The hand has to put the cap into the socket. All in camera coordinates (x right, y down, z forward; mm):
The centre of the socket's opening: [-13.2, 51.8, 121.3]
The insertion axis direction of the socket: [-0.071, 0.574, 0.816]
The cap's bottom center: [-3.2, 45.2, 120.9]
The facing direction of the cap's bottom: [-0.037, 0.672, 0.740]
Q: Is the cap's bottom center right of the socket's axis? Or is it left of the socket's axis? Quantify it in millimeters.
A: 9.7 mm right

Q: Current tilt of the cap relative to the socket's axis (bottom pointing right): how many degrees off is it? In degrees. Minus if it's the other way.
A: 1.9

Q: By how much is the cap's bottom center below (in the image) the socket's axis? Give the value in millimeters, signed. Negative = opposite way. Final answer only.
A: -5.1

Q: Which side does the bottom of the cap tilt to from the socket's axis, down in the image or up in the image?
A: Down
